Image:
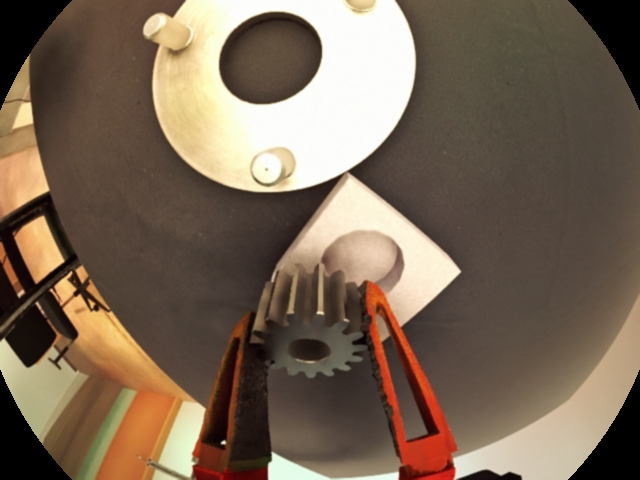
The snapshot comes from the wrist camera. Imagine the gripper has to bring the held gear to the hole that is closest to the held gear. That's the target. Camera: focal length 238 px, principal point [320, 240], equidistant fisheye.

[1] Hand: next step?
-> Swing the held gear's back end 4° nearer to the camera, pivoting on its leading end. Move the held gear 24.2 mm to the right and 1.6 mm nearer to the camera. Then push it straight in.
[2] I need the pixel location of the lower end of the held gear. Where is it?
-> [311, 302]
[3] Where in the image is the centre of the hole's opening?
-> [362, 269]
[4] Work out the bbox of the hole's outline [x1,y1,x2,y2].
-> [319, 229, 404, 302]
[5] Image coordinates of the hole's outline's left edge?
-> [319, 271]
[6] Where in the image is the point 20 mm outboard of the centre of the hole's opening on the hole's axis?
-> [367, 294]
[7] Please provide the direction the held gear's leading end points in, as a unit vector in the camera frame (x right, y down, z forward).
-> [0.01, -0.49, 0.87]
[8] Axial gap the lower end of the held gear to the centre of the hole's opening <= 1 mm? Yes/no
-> No
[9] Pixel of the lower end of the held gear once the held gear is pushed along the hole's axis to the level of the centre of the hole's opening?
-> [314, 274]
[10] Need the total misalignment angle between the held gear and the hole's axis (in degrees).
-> 5°
